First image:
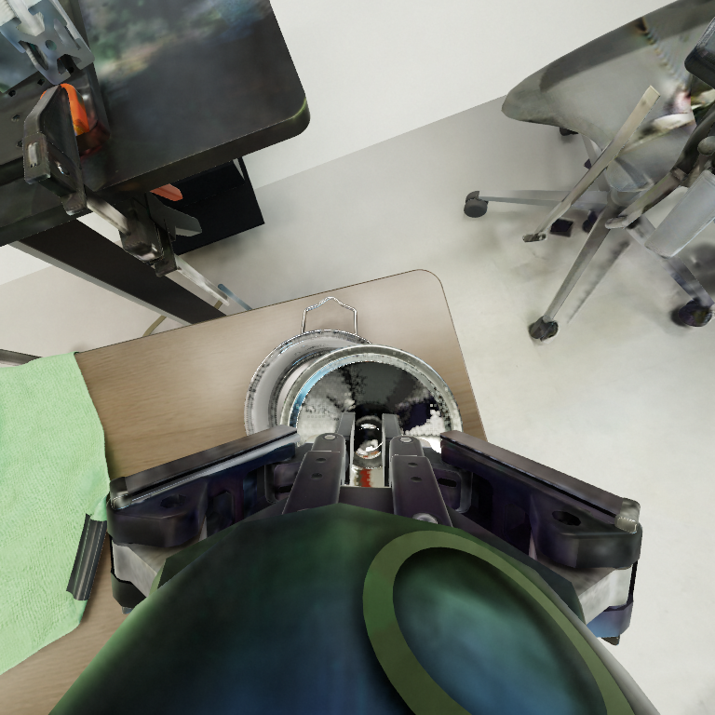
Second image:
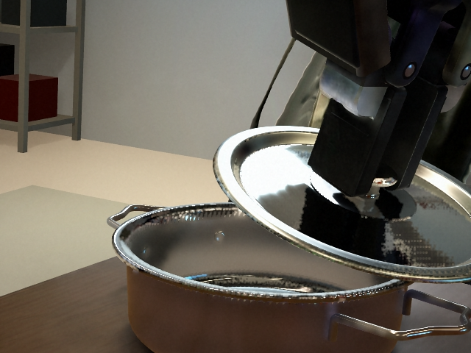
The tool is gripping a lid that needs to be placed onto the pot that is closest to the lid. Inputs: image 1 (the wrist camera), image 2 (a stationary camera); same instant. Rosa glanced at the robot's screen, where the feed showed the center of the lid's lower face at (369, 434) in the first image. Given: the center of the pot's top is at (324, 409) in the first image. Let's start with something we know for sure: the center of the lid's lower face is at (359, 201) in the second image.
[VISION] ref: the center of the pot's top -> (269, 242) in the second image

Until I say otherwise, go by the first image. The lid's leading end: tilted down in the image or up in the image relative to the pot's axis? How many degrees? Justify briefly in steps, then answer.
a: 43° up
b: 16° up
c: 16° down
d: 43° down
Leading end at (369, 434)
10 mm back along its center line: (367, 440)
If it were straight, that would be at (368, 435)
The difference has a component of 5.5 px down in the image
At about 1.99 px/mm, that's 5.5 / 1.99 = 2.8 mm
Its tail end leans asin(2.8 / 10) = 16° that way, so its leading end points up in the image
Answer: b
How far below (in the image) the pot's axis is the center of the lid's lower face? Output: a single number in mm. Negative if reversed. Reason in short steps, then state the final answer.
Leading end at (369, 434), pot at (324, 409)
Gap along the axis ≈ 12.6 mm
Pushed straight on, it lands at (370, 432)
Its miss has a component of 23.3 px down in the image
Scale that way ≈ 1.72 px/mm
Offset = 23.3 / 1.72 = 13.5 mm
Answer: 13.5
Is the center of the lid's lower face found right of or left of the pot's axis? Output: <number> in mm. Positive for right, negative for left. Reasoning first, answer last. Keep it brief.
Leading end at (369, 434), pot at (324, 409)
Gap along the axis ≈ 12.6 mm
Pushed straight on, it lands at (370, 432)
Its miss has a component of 46.0 px right
Scale that way ≈ 1.68 px/mm
Offset = 46.0 / 1.68 = 27.4 mm
Answer: 27.4
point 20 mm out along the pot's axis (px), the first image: (317, 408)
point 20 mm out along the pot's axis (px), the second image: (273, 181)
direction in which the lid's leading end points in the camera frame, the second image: [-0.24, 0.88, 0.42]
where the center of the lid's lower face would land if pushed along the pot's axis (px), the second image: (356, 238)
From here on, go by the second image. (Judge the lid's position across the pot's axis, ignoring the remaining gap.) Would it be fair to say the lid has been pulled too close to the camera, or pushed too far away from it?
pushed
